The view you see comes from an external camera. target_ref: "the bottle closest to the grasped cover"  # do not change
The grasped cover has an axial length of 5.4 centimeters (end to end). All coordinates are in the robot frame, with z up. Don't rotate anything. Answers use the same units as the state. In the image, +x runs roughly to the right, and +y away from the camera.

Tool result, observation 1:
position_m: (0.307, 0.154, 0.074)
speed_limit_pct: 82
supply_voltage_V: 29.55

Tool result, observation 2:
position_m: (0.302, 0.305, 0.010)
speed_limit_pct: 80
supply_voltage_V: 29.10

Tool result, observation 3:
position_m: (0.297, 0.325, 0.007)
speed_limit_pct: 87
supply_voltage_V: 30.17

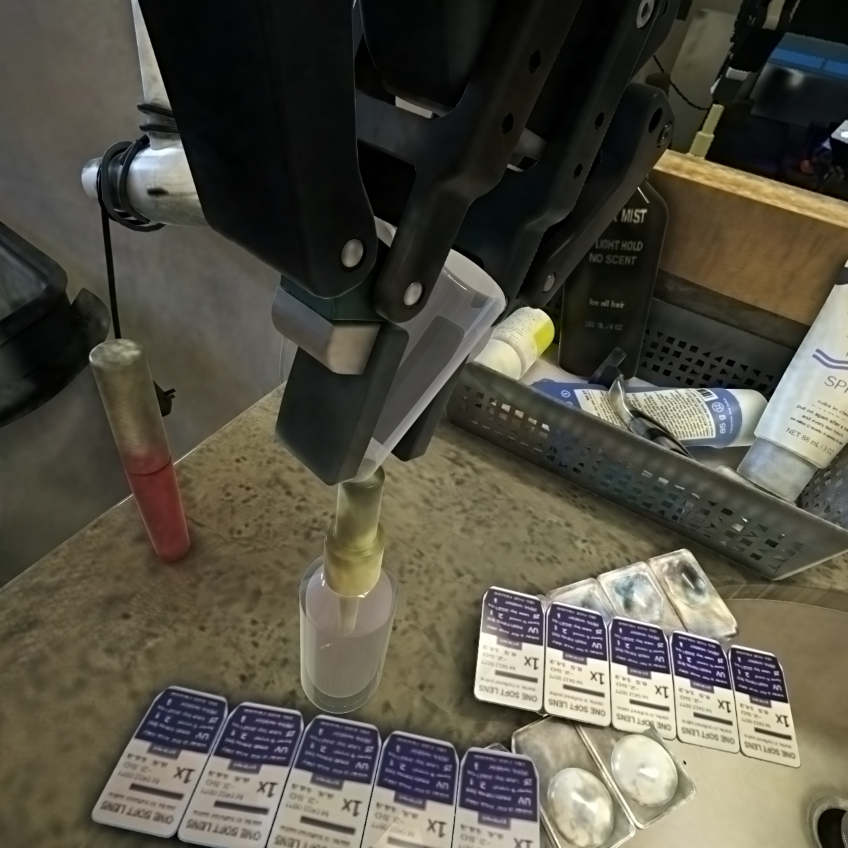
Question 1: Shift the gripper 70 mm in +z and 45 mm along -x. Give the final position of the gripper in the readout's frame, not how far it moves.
(0.252, 0.325, 0.077)
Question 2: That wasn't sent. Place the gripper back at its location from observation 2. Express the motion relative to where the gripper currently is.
(0.005, -0.020, 0.003)
